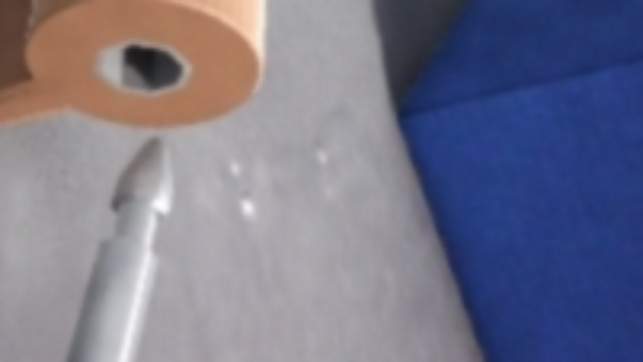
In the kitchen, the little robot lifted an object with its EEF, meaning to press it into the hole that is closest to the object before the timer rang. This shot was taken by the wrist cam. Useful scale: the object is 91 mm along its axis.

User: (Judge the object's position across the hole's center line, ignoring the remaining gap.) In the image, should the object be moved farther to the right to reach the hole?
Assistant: No

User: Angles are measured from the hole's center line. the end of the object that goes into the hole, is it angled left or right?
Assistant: right

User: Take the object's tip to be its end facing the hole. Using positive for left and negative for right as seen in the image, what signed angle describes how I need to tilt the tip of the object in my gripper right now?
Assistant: 7.6°

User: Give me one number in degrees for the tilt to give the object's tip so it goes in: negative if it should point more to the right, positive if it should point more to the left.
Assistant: +7.6°

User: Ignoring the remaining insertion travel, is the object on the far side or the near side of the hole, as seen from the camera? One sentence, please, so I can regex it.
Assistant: It is on the far side.

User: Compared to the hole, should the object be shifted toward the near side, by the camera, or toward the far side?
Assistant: Toward the near side, 1.7 mm.

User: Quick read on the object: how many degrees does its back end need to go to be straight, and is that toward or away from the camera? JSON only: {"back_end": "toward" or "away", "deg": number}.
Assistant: {"back_end": "away", "deg": 10.4}

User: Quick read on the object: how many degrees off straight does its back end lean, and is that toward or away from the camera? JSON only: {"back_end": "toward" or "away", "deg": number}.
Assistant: {"back_end": "toward", "deg": 10.4}

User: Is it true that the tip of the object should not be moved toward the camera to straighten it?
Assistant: No
